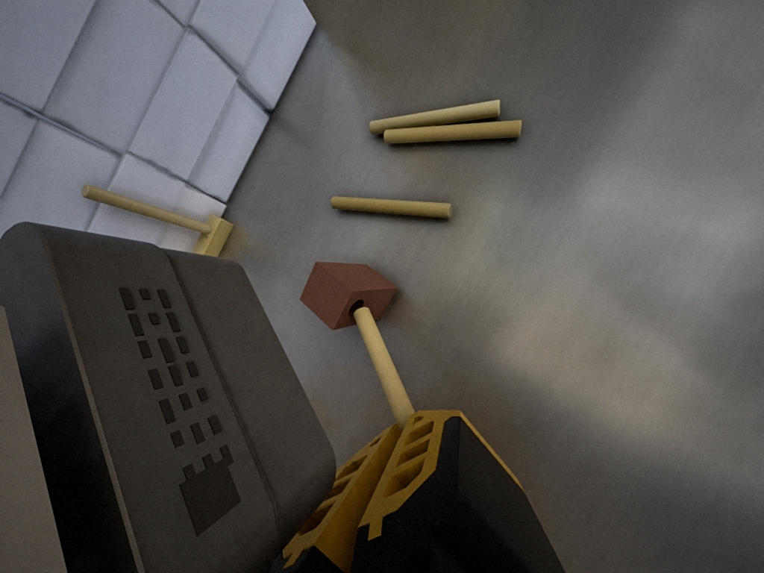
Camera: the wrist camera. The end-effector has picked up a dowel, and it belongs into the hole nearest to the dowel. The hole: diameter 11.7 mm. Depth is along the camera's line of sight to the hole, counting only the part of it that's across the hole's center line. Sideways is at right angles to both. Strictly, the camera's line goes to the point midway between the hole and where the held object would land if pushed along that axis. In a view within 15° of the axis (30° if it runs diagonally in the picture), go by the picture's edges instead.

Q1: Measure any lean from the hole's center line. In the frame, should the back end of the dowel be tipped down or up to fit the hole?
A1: up
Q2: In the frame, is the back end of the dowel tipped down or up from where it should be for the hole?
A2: down
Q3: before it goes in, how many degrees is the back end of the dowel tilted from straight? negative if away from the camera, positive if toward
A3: +5°
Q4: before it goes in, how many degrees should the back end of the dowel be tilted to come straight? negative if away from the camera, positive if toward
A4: -5°
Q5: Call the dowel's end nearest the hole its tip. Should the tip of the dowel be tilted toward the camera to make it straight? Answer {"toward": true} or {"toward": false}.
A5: {"toward": true}
